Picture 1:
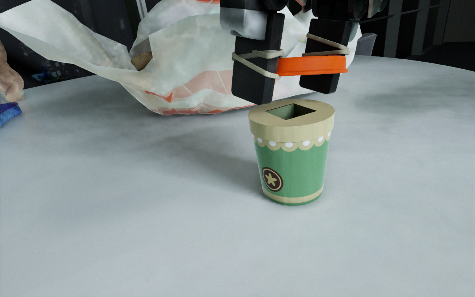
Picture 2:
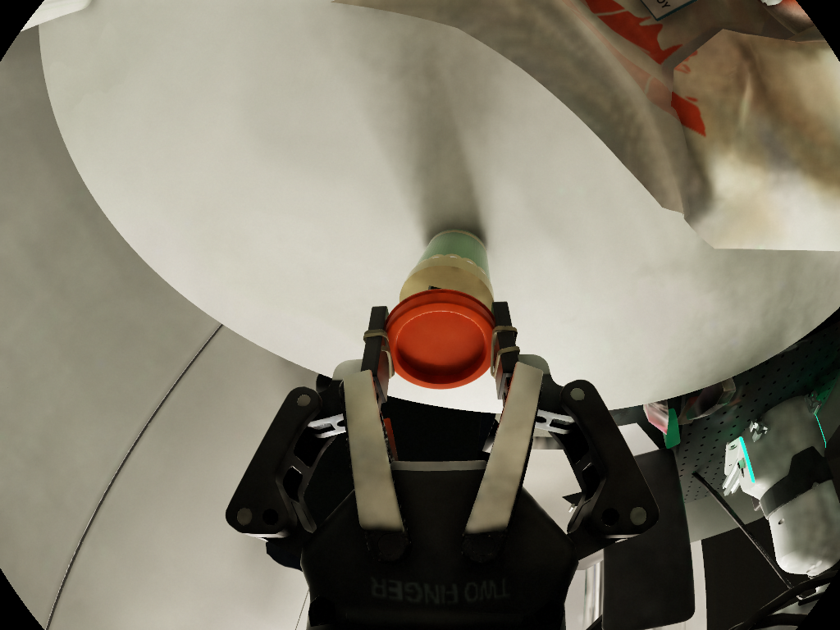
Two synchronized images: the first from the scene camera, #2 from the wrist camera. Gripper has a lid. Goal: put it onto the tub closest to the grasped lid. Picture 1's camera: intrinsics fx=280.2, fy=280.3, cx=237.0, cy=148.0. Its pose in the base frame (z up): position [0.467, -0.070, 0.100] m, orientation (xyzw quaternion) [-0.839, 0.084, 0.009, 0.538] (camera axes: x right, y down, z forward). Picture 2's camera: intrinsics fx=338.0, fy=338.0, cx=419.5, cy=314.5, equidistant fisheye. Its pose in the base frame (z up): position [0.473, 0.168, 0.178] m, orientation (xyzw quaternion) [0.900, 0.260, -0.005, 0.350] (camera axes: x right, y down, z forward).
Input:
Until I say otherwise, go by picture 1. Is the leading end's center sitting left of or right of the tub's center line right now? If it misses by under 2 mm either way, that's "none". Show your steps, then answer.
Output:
Leading end at (293, 74), tub at (290, 111)
Gap along the axis ≈ 19.8 mm
Pushed straight on, it lands at (294, 111)
Its miss has a component of 4.6 px right
Scale that way ≈ 1.87 px/mm
Offset = 4.6 / 1.87 = 2.5 mm
So: right
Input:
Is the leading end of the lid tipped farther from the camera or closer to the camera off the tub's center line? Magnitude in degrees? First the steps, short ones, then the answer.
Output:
If it were straight, the lid would be seen about 79° from end-on
It's seen about 89° from end-on
Its rear end leans 89 - 79 = 10° farther from the camera, so its leading end points closer to the camera
So: 10 deg closer
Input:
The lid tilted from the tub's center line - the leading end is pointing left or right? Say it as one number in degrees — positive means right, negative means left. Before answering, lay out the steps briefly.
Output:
Leading end at (293, 74)
10 mm back along its center line: (293, 54)
If it were straight, that would be at (293, 54)
The difference has a component of 0.5 px right
At about 2.05 px/mm, that's 0.5 / 2.05 = 0.2 mm
Its rear end leans asin(0.2 / 10) = 1° that way, so its leading end points left
So: -1
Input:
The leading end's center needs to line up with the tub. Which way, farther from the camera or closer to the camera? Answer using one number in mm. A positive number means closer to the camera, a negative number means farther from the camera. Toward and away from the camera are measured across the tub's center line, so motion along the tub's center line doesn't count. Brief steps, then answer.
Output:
Picture 1: leading end at (293, 74), tub at (290, 111)
Picture 2: leading end at (440, 339), tub at (446, 307)
Let g be the gap along the axis, d the offset away from picture 1's camera, and s the offset to the right in picture 1
s ≈ 2.4 mm
In picture 1 it looks 18.2 mm out along the axis: 0.95 g + 0.31 d = 18.2
In picture 2 it looks 14.7 mm out along the axis: 0.62 g - 0.61 d + 0.49 s = 14.7
Solving: g = 19.8 mm, d = -2.0 mm
So: -2.0
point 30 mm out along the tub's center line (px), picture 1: (288, 54)
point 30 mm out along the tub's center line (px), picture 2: (436, 351)
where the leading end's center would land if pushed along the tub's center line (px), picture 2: (446, 312)
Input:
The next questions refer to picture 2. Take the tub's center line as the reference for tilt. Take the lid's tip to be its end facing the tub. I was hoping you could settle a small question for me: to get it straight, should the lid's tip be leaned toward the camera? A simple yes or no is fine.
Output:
Yes
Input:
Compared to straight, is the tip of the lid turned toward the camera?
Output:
No
